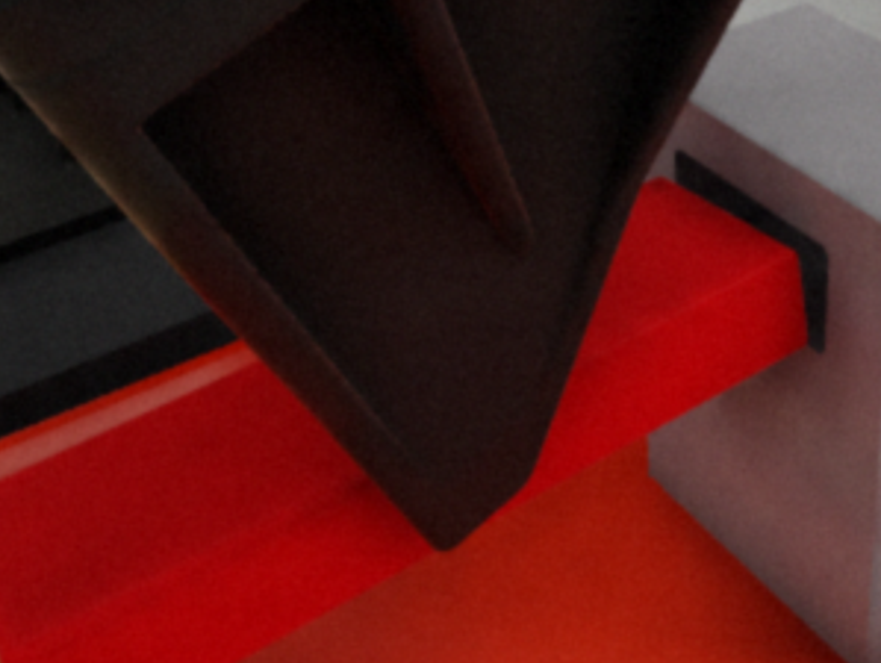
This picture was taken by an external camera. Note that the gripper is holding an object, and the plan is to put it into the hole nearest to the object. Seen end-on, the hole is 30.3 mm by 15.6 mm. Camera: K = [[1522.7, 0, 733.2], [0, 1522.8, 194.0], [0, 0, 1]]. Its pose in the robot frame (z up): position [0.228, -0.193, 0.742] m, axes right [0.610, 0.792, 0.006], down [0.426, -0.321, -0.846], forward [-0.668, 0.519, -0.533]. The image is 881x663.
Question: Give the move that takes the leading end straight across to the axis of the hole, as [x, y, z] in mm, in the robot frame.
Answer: [0.4, 0.0, 0.6]

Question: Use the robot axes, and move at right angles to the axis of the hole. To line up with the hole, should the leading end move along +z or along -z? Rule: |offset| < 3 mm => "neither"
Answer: neither

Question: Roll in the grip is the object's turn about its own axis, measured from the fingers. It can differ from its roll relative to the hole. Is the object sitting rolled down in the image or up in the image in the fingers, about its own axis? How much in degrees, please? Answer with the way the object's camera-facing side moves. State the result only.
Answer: Up, 7 degrees

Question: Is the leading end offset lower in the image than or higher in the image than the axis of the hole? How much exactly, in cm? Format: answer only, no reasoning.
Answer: Lower, 0.02 cm

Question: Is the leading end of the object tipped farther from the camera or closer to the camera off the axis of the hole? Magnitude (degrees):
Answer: Closer, 3 degrees

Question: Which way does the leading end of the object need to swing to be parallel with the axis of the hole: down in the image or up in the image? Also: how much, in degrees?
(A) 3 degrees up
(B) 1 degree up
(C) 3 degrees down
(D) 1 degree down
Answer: C

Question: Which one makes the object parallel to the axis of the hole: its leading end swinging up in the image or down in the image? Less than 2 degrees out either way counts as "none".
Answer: Down

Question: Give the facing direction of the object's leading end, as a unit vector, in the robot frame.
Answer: [0.00, 1.00, 0.07]

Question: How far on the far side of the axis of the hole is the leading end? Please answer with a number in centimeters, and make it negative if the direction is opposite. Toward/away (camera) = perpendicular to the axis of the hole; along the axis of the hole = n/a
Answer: +0.07

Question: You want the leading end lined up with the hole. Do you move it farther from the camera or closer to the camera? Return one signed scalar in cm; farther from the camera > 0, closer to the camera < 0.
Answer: -0.07

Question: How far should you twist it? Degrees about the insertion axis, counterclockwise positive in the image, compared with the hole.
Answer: -6

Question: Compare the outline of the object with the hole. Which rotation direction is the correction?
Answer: Clockwise
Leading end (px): (734, 255)
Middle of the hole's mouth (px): (747, 248)
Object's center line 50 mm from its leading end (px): (368, 440)
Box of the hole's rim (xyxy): [674, 145, 829, 358]
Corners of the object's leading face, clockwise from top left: (661, 170), (802, 248), (813, 347), (676, 261)
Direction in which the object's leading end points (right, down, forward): [0.79, -0.38, 0.48]
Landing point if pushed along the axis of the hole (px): (745, 250)
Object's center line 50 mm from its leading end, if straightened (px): (363, 415)
